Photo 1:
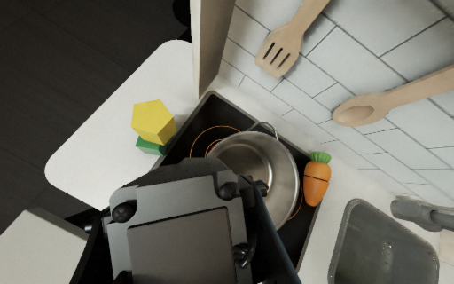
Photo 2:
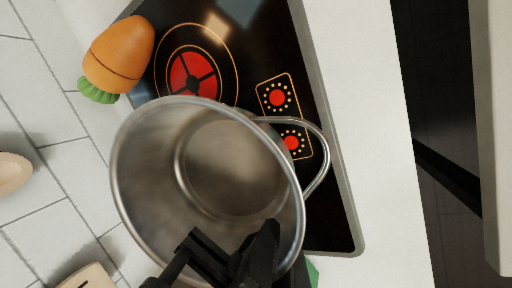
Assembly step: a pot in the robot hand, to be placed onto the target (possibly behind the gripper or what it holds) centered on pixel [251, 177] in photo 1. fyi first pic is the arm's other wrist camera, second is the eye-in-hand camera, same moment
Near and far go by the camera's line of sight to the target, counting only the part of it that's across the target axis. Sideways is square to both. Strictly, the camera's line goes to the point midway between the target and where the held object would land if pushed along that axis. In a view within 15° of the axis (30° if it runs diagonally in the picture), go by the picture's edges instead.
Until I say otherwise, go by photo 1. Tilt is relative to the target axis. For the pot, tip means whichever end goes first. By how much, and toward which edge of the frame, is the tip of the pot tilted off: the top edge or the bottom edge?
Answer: 9° toward the top edge
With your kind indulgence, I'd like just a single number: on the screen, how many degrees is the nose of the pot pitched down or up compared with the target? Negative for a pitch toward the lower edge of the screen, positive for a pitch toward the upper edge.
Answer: +9°
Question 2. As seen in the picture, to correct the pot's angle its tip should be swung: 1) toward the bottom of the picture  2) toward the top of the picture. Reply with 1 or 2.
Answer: 1
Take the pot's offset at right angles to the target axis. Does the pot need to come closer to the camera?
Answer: No.
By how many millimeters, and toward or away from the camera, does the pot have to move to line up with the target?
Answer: 27.2 mm away from the camera.
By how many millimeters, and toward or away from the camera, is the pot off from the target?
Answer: 27.2 mm toward the camera.
